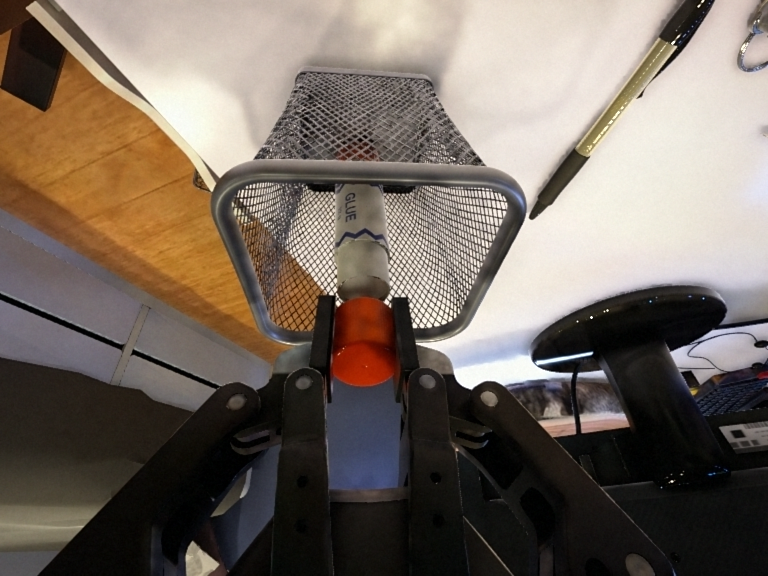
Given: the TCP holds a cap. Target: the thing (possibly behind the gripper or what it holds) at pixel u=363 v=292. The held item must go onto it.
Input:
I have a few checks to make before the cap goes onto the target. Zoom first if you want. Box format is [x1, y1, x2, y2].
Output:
[290, 250, 460, 420]
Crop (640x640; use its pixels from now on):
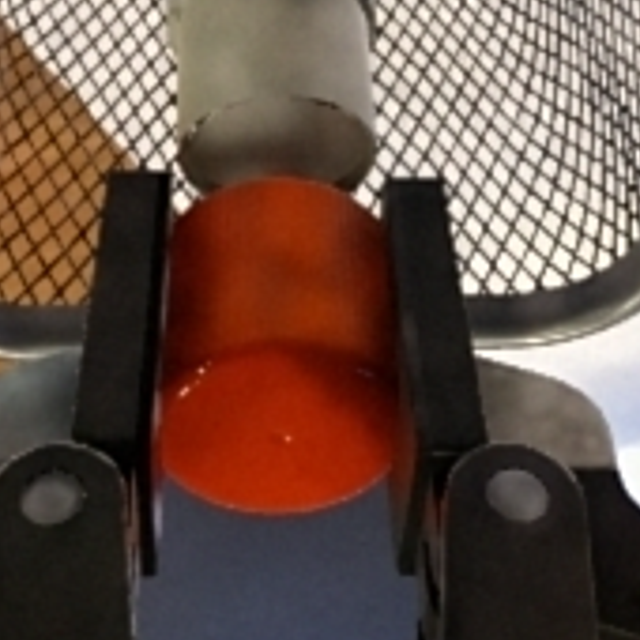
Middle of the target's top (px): [278, 158]
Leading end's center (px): [277, 267]
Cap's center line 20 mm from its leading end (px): [280, 402]
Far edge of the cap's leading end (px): [280, 348]
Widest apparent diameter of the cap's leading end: 237 px
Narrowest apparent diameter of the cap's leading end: 171 px
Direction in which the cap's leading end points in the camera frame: [-0.06, -0.62, 0.78]
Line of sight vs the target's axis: 53.9°
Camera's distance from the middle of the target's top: 15.1 cm
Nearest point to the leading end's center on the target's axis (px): [281, 242]
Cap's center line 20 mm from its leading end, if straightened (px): [283, 430]
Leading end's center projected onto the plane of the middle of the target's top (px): [274, 184]
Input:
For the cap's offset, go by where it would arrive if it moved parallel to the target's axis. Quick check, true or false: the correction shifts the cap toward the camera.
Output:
True
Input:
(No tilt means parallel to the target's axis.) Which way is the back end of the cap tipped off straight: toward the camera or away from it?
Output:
The back end is tipped toward the camera.
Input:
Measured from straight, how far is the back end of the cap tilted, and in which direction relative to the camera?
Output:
15.1°, toward the camera
